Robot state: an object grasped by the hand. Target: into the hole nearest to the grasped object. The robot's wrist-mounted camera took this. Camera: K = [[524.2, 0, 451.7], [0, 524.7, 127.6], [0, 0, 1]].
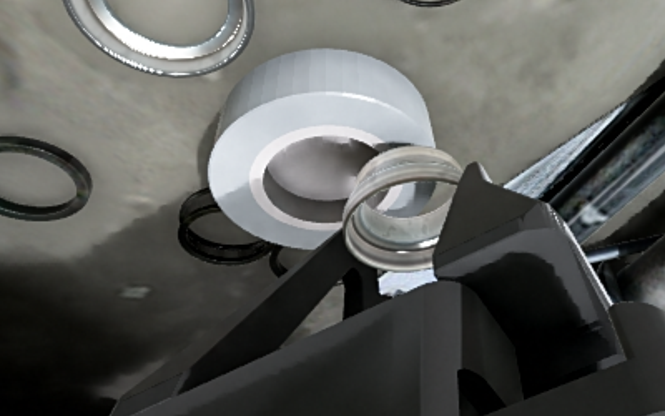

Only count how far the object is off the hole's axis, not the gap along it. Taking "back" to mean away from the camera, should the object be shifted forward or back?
back
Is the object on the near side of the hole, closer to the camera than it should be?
Yes
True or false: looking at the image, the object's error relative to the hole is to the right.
True
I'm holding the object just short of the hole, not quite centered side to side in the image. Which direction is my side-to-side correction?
Leftward.
